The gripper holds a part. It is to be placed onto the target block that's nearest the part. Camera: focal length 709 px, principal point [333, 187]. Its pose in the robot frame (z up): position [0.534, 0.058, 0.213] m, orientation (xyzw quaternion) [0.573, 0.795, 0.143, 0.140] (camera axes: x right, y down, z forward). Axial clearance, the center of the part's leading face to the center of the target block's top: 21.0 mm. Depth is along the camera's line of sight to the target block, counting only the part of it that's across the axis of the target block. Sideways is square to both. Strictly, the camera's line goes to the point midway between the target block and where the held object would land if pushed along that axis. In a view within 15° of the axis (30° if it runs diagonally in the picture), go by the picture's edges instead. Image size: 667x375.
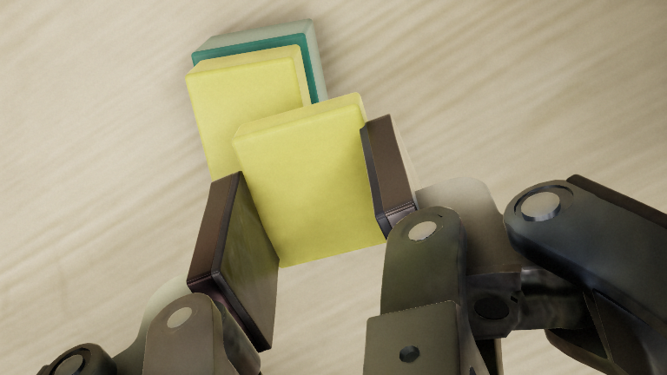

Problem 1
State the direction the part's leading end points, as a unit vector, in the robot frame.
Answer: [0.01, 0.00, -1.00]

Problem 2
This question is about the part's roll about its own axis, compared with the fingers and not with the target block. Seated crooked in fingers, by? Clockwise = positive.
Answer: +6°

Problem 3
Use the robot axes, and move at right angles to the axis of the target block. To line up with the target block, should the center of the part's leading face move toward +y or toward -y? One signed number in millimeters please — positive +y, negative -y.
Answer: -19

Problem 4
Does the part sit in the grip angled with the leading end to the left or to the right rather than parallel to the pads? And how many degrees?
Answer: 0 degrees

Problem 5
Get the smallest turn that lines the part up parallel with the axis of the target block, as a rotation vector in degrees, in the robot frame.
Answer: [0, 0, 0]

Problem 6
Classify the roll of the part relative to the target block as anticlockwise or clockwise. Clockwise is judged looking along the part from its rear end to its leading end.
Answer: Anticlockwise

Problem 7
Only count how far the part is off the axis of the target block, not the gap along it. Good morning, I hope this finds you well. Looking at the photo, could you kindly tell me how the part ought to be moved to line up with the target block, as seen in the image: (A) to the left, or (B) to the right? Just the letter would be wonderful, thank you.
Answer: A

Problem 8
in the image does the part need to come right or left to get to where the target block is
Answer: left

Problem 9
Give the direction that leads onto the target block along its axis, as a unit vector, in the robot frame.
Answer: [0.00, 0.00, -1.00]

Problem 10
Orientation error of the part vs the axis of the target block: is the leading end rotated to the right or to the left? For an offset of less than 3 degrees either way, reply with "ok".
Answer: ok

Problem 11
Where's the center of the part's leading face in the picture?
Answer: [319, 173]

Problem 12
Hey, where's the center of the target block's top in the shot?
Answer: [251, 128]

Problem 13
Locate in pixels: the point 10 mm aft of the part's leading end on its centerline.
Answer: [316, 190]

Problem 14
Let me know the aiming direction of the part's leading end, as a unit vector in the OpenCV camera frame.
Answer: [0.05, -0.38, 0.92]

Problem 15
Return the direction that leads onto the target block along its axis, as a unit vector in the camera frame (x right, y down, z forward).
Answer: [0.06, -0.39, 0.92]

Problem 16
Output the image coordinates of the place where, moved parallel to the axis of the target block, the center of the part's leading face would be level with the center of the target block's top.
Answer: [326, 142]

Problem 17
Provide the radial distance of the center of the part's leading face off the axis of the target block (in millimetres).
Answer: 19 mm
